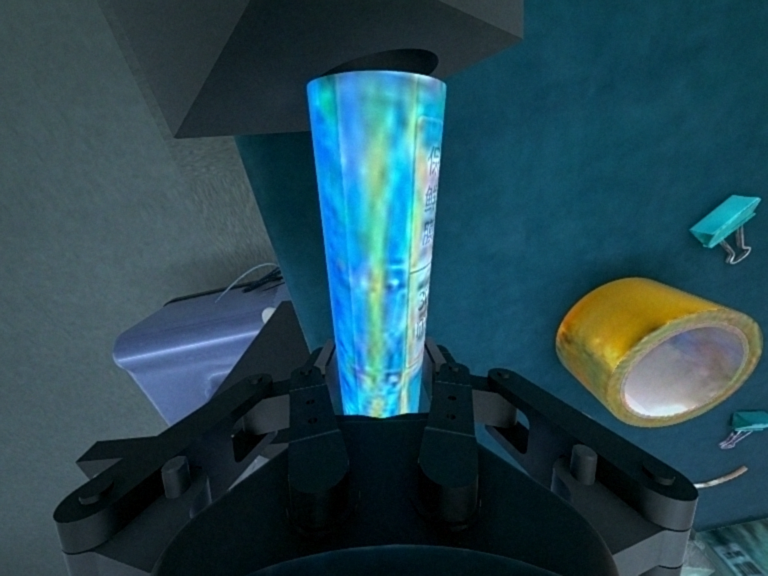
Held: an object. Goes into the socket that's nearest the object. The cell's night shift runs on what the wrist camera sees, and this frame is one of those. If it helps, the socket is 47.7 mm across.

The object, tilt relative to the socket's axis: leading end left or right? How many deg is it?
Right, 11.6°
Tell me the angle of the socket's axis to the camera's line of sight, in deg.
75.0°
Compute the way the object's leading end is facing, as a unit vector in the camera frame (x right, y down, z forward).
[0.00, -0.89, -0.46]
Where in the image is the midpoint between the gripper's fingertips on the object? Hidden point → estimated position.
(380, 356)
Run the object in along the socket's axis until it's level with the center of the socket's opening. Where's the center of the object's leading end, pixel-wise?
(374, 72)
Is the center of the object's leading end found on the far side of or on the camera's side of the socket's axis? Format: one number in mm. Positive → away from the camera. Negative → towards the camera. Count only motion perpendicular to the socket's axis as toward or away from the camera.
-9.0
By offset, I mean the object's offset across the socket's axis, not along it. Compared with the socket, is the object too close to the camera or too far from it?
Too close
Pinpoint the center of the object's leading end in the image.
(376, 88)
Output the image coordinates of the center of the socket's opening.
(372, 82)
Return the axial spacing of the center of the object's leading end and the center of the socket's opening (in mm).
4.4 mm
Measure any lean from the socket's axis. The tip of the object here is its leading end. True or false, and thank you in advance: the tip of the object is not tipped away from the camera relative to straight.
True
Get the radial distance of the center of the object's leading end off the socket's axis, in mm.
9.1 mm
